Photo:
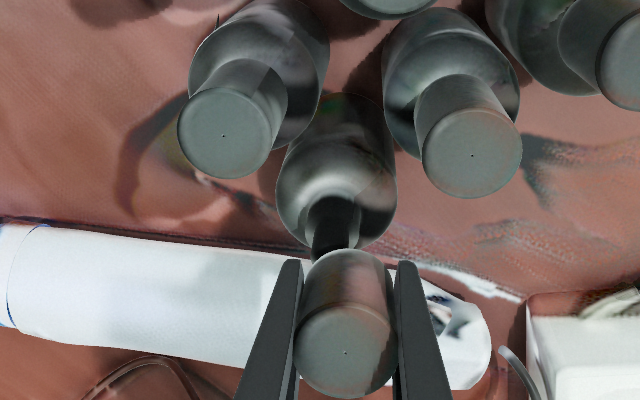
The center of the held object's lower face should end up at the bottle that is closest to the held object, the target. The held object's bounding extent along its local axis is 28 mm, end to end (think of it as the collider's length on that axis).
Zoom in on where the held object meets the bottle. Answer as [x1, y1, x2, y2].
[220, 170, 450, 400]
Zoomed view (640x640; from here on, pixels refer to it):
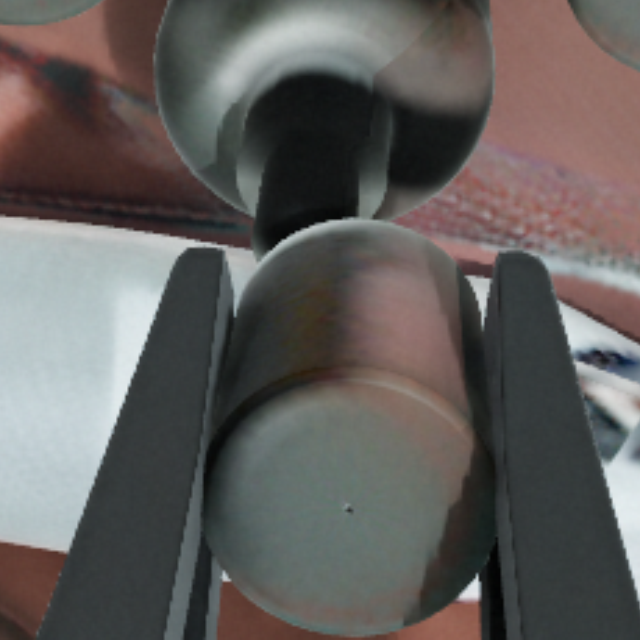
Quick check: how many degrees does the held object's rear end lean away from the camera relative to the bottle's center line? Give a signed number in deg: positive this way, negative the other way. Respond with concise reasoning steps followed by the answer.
If it were straight, the held object would be seen about 34° from end-on
It's seen about 25° from end-on
Its rear end leans 34 - 25 = 9° towards the camera, so its leading end points away from the camera
So: -9
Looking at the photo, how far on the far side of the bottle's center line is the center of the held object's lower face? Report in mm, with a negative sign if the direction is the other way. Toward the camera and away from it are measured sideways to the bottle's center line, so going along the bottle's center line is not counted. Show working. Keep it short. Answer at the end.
Leading end at (358, 330), bottle at (303, 243)
Gap along the axis ≈ 5.5 mm
Pushed straight on, it lands at (360, 295)
Its miss has a component of 46.2 px away from the camera
Scale that way ≈ 9.86 px/mm
Offset = 46.2 / 9.86 = 4.7 mm
So: 4.7
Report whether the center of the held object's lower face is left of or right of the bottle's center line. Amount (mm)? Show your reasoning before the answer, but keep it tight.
Leading end at (358, 330), bottle at (303, 243)
Gap along the axis ≈ 5.5 mm
Pushed straight on, it lands at (360, 295)
Its miss has a component of 61.6 px right
Scale that way ≈ 11.6 px/mm
Offset = 61.6 / 11.6 = 5.3 mm
So: right, 5.3 mm
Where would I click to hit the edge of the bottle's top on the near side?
(307, 196)
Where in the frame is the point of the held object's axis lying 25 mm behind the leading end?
(349, 485)
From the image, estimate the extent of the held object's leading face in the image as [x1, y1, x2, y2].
[235, 215, 482, 441]
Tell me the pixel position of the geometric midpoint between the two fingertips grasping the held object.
(358, 273)
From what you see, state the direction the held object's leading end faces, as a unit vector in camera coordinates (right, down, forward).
[0.07, -0.29, 0.95]
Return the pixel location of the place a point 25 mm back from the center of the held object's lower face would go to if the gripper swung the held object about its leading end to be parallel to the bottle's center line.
(347, 531)
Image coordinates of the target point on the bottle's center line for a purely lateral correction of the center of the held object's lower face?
(299, 277)
